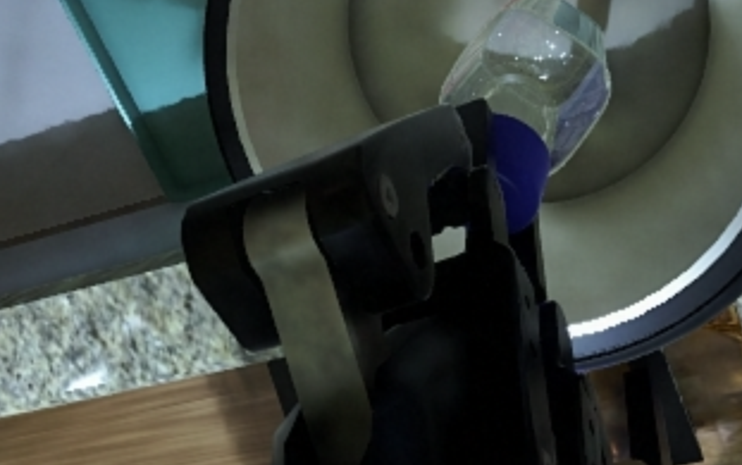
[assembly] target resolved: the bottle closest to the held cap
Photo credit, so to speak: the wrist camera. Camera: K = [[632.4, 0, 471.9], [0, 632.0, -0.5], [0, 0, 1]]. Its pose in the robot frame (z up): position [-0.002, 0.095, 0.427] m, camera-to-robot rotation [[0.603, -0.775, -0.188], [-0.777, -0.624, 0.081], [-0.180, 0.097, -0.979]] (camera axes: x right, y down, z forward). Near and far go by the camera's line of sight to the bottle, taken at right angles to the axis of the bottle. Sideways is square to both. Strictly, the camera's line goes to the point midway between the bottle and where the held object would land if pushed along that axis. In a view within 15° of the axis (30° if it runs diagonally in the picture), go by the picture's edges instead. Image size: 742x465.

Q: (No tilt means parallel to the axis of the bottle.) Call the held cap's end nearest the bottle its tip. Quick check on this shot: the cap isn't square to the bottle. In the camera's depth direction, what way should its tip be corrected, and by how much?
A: Away from the camera, 22°
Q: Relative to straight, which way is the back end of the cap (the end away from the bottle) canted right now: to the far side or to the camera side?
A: Far side
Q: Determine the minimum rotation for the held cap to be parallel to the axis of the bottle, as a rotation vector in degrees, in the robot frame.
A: [-8, 20, 0]
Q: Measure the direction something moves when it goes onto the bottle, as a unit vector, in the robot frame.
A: [0.00, 0.00, -1.00]
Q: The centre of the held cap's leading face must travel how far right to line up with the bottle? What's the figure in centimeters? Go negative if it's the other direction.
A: -0.02
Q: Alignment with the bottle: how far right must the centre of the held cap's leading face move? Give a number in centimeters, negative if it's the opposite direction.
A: -0.02
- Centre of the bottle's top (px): (509, 128)
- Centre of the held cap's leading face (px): (499, 154)
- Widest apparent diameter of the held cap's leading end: 104 px
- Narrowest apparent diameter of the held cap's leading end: 77 px
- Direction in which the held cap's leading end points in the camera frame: [0.27, -0.45, 0.85]
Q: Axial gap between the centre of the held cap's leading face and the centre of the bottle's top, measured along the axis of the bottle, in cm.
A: Can't tell exactly from this far: roughly 1.60 to 4.00 cm. A closer look would settle it.
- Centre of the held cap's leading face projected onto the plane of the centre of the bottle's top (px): (509, 129)
